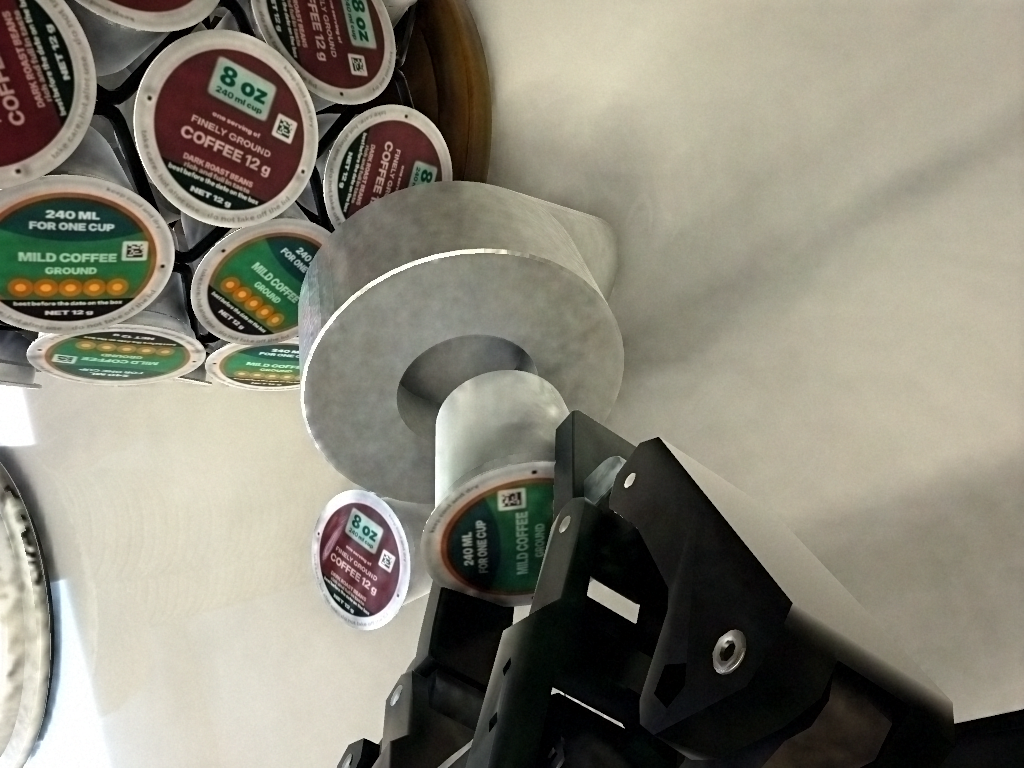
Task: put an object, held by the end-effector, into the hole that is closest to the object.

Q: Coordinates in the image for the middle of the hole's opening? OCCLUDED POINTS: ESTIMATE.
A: [468, 393]
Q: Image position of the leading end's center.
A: [500, 417]
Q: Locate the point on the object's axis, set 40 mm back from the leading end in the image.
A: [524, 526]
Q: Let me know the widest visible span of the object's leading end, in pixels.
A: 127 px
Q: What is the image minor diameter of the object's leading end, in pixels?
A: 95 px
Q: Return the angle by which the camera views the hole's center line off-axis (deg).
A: 41°
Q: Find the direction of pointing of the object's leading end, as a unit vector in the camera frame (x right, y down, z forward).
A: [-0.16, -0.62, 0.77]
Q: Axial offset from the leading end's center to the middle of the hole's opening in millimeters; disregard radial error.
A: 13.4 mm
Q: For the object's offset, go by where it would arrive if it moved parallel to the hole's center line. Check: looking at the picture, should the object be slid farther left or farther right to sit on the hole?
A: Farther left
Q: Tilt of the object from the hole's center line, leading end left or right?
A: right
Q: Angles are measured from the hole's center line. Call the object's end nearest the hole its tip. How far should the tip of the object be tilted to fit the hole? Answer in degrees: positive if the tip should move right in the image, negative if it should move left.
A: -3°
